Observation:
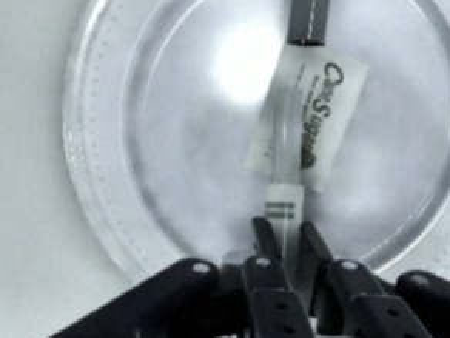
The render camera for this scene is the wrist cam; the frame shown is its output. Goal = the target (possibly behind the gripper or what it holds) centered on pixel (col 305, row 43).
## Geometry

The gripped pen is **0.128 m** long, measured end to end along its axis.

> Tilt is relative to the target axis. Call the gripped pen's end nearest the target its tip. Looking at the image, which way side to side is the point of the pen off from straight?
Left
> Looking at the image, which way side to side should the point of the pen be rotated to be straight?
Right
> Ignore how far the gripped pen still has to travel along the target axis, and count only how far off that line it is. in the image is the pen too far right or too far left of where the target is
too far left
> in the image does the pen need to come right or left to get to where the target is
right
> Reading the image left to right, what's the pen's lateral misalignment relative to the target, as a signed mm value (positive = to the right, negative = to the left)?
-3.9 mm
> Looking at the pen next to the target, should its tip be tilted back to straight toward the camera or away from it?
Its tip should be tilted back toward the camera.
